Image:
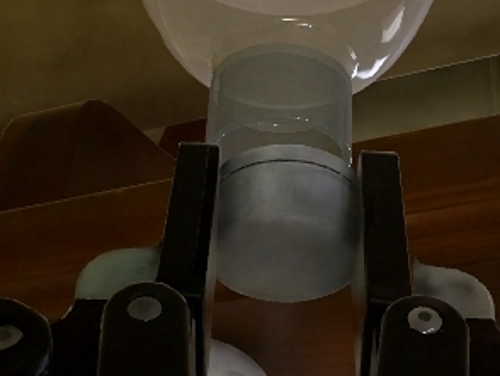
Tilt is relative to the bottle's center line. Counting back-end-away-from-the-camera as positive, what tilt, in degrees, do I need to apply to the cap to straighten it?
6 degrees
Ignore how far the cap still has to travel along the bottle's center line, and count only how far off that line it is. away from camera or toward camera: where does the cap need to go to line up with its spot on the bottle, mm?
toward camera, 2.6 mm
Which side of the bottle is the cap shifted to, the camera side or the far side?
The far side, 2.6 mm.
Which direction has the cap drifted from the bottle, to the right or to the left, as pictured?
It has drifted to the right.
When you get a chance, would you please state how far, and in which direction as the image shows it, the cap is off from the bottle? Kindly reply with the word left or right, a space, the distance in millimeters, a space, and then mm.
right 1.7 mm
